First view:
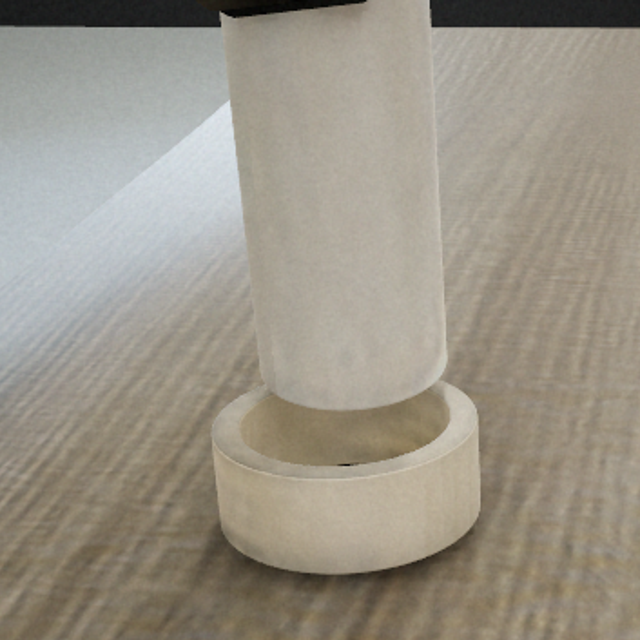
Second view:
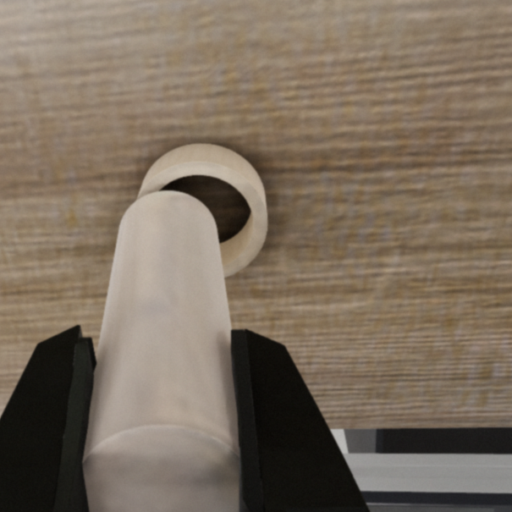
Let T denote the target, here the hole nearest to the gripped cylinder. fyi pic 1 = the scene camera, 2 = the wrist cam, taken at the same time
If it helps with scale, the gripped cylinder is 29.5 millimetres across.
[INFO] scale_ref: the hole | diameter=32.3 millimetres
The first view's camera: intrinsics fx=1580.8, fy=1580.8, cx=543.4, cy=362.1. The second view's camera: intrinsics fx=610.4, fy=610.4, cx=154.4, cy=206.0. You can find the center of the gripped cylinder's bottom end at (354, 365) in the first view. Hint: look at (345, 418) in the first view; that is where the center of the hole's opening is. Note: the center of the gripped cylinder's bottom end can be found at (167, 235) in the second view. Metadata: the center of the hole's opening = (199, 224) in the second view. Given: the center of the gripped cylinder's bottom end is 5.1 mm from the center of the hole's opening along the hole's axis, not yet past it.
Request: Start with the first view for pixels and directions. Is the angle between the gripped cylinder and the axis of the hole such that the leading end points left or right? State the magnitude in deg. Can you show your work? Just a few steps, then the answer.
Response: Leading end at (354, 365)
50 mm back along its center line: (329, 61)
If it were straight, that would be at (333, 52)
The difference has a component of 4.5 px left
At about 6.92 px/mm, that's 4.5 / 6.92 = 0.7 mm
Its rear end leans asin(0.7 / 50) = 1° that way, so its leading end points right
Answer: 1° right
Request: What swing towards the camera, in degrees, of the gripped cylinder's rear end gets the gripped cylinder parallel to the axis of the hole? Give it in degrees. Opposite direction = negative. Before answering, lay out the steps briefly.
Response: Leading end at (354, 365)
50 mm back along its center line: (329, 61)
If it were straight, that would be at (333, 52)
The difference has a component of 6.8 px towards the camera
At about 1.4 px/mm, that's 6.8 / 1.4 = 4.9 mm
Its rear end leans asin(4.9 / 50) = 6° that way, so its leading end points away from the camera
Answer: -6
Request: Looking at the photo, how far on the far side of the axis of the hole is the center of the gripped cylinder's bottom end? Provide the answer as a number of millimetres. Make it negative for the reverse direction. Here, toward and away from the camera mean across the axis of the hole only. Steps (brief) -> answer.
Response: The first view: leading end at (354, 365), hole at (345, 418)
The second view: leading end at (167, 235), hole at (199, 224)
Let g be the gap along the axis, d the offset away from the first view's camera, and s the offset to the right in the first view
s ≈ 2.0 mm
In the first view it looks 8.3 mm out along the axis: 0.91 g + 0.41 d = 8.3
In the second view it looks -8.9 mm across the axis (right is positive): -0.9 d - 0.44 s = -8.9
Solving: g = 5.1 mm, d = 8.9 mm
Answer: 8.9
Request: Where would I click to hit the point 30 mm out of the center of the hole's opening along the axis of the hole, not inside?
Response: (332, 234)
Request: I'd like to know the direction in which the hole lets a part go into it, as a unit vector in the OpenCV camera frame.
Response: [0.02, 0.92, 0.39]
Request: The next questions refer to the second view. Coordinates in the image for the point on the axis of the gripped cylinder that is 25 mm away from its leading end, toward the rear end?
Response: (167, 278)
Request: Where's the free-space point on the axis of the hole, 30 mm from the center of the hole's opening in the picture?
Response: (192, 277)
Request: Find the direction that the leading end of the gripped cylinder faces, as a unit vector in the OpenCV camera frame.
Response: [0.03, -0.42, 0.91]
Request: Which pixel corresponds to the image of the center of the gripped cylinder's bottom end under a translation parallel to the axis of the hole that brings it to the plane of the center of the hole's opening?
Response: (169, 227)
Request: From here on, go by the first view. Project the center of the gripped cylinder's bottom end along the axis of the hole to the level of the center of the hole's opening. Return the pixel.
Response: (356, 394)
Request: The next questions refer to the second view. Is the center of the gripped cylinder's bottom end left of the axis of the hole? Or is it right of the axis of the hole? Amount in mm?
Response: 8.8 mm left
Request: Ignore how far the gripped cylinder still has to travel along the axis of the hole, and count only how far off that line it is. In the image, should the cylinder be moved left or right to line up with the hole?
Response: Right
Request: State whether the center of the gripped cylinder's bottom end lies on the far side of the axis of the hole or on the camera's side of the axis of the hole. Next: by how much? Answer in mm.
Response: 2.6 mm to the far side
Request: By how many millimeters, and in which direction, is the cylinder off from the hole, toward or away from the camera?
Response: 2.6 mm away from the camera
